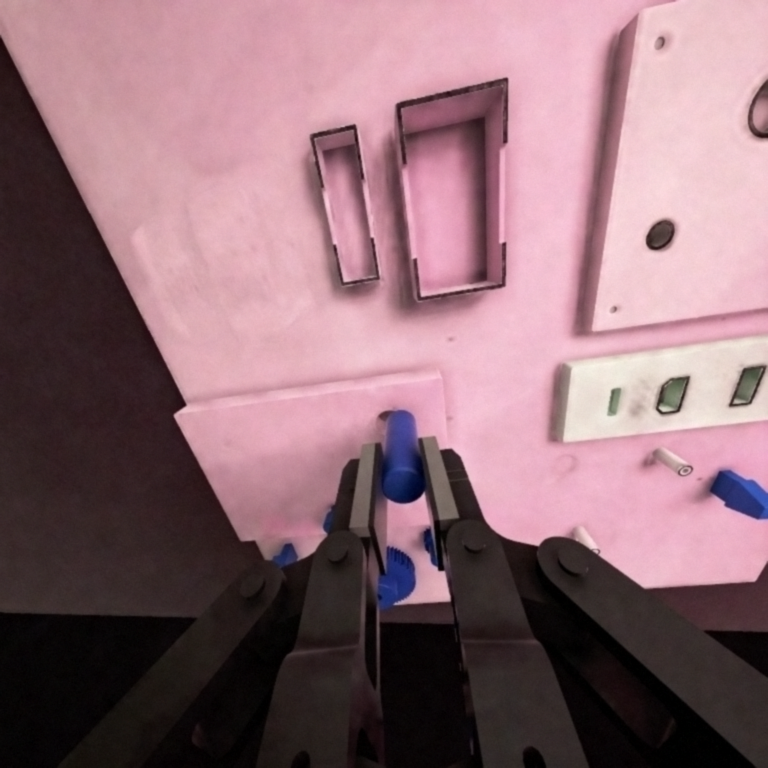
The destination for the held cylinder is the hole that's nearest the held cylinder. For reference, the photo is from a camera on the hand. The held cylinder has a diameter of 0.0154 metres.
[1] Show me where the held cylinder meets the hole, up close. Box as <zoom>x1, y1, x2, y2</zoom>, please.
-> <zoom>320, 350, 490, 520</zoom>
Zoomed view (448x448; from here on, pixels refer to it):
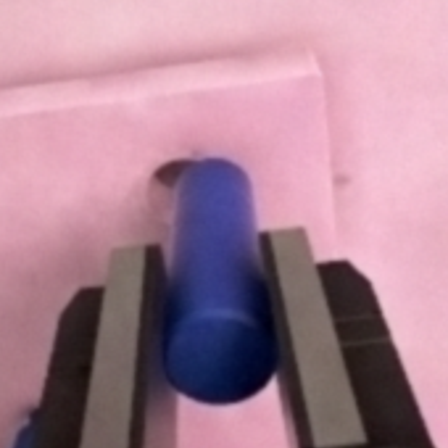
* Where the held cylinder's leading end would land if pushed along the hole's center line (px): (212, 173)
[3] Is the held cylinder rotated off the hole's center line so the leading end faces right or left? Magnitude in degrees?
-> Right, 1°
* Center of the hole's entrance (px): (184, 194)
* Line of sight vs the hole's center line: 32°
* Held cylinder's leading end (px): (213, 192)
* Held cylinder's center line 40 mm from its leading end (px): (217, 319)
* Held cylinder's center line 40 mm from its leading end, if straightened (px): (222, 339)
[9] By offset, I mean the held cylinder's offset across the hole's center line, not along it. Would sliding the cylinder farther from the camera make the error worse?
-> No
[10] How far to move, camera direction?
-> 4.9 mm away from the camera.
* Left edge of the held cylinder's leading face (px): (174, 192)
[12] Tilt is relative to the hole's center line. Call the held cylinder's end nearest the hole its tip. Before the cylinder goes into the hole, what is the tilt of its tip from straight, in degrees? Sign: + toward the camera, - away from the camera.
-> -5°
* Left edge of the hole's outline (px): (146, 194)
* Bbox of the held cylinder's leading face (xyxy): [174, 156, 253, 227]
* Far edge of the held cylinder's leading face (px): (214, 227)
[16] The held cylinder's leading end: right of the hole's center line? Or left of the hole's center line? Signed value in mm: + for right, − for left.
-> 5.8
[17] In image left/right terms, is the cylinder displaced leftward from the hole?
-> No
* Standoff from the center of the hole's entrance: 7.4 mm
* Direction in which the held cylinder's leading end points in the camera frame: [0.05, -0.32, 0.95]
